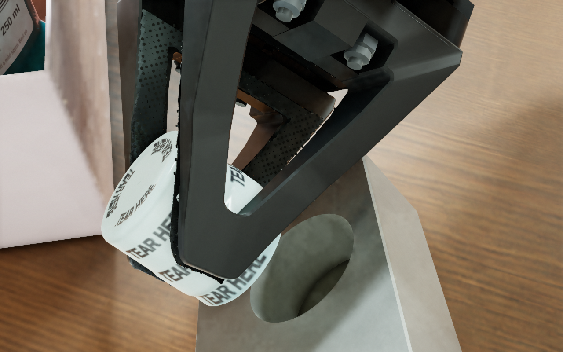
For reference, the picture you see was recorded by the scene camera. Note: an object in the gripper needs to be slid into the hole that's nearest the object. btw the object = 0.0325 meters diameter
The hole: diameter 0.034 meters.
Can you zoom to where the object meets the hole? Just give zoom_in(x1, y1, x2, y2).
zoom_in(100, 52, 400, 352)
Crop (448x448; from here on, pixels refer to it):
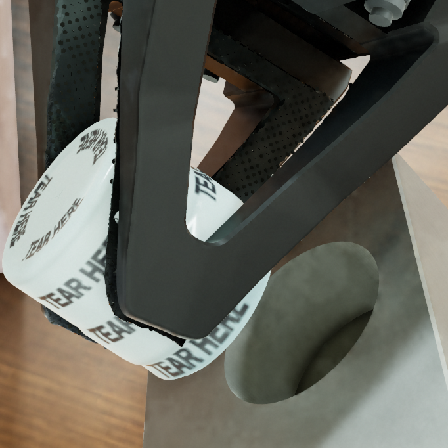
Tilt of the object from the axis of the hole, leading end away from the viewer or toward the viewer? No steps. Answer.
Toward
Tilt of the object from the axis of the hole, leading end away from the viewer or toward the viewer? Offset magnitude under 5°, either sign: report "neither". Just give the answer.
neither
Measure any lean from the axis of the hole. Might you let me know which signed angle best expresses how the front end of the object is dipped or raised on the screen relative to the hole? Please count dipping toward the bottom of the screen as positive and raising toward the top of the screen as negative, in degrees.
-7°
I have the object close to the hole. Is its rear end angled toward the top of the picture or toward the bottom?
Bottom
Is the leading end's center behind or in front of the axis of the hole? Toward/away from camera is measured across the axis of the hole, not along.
Behind
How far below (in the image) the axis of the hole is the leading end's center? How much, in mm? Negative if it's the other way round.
7.2
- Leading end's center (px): [213, 298]
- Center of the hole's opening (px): [298, 319]
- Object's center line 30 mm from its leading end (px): [71, 203]
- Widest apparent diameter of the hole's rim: 196 px
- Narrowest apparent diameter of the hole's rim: 109 px
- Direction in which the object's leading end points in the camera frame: [0.72, 0.55, 0.42]
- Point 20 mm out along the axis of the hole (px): [225, 250]
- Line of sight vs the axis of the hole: 56°
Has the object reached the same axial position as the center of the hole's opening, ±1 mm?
No
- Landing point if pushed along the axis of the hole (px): [266, 346]
